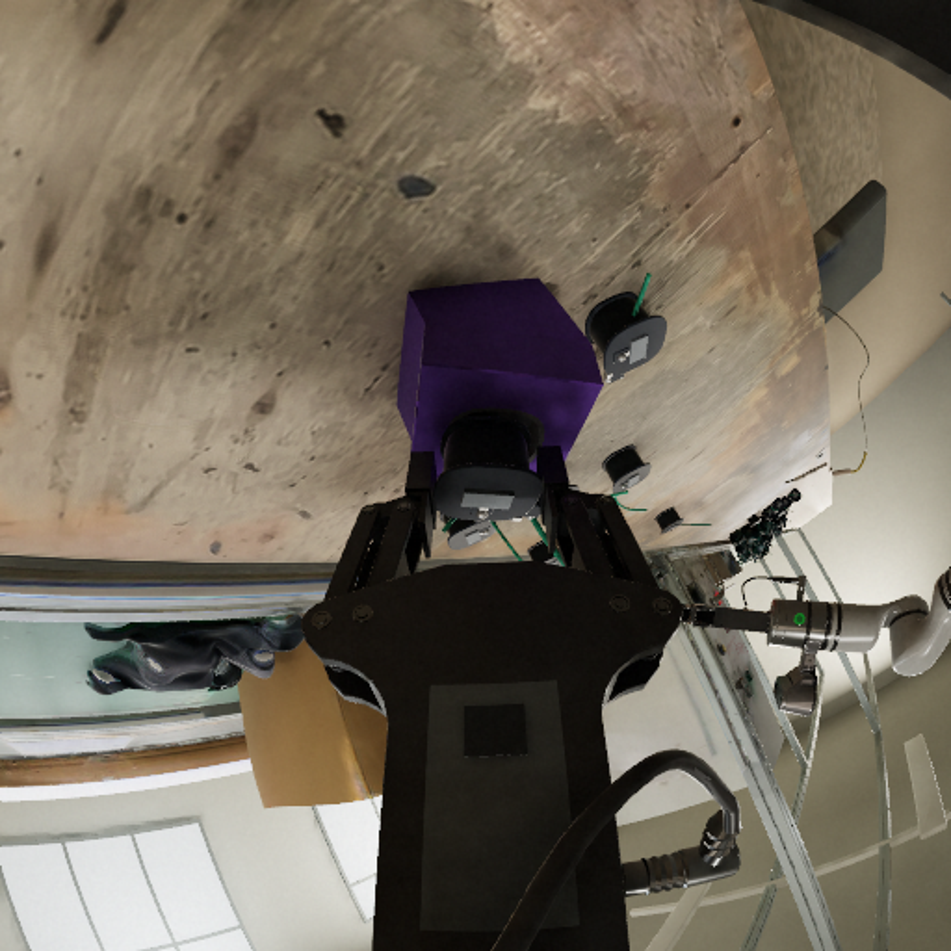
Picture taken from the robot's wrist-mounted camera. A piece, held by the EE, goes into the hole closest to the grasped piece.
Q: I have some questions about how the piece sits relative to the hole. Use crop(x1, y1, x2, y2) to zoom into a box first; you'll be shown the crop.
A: crop(400, 330, 620, 550)
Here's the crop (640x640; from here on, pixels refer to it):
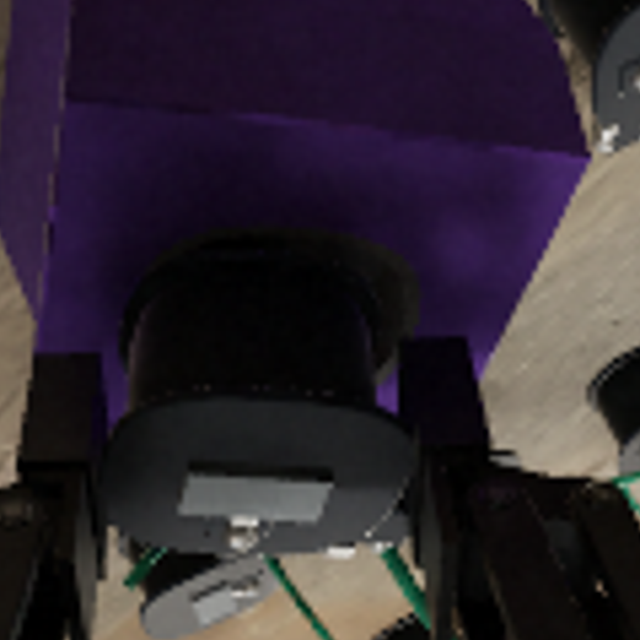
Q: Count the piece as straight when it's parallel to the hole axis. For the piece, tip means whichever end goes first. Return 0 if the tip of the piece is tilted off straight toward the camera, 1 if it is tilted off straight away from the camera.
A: 0
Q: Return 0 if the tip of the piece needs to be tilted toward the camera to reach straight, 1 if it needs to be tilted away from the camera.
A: 1
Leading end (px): [248, 330]
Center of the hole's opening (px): [273, 326]
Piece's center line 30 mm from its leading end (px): [256, 552]
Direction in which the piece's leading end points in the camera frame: [-0.02, -0.85, 0.53]
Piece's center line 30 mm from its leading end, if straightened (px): [257, 545]
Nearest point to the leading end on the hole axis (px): [274, 339]
